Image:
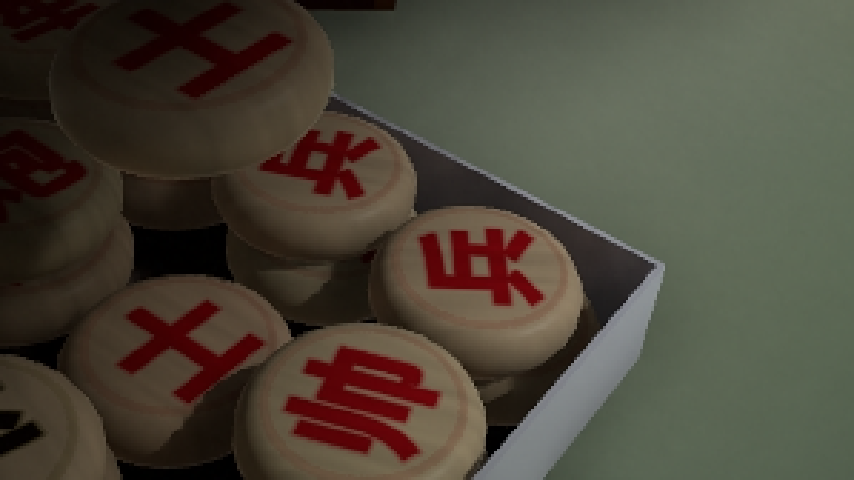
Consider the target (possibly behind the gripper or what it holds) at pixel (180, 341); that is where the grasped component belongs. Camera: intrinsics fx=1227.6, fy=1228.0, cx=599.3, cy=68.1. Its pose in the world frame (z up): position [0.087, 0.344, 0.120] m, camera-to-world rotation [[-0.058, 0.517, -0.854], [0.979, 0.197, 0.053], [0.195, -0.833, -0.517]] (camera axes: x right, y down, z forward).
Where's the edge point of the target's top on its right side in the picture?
(291, 337)

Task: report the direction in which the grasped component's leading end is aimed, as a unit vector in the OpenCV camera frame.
[-0.08, 0.81, 0.58]

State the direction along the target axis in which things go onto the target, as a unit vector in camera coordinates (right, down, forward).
[-0.20, 0.83, 0.52]

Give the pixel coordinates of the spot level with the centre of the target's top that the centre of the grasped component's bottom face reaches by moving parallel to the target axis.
(192, 355)

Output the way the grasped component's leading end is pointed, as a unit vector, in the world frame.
[-0.07, 0.11, -0.99]

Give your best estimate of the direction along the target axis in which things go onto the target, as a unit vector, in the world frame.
[0.00, 0.00, -1.00]

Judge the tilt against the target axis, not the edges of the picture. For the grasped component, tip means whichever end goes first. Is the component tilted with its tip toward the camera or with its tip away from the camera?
It's tilted 2° with its tip away from the camera.

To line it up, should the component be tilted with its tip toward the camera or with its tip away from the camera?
Tilt it 2° with its tip toward the camera.

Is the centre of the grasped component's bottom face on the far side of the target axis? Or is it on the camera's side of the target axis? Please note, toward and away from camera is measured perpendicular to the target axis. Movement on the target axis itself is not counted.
Camera's side

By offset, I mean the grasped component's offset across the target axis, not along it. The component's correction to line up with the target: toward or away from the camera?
Away

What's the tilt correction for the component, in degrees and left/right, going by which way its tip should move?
7° left

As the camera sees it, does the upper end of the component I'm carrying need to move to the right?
Yes

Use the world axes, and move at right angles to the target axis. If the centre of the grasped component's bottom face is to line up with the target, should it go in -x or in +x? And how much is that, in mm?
1.7 mm -x
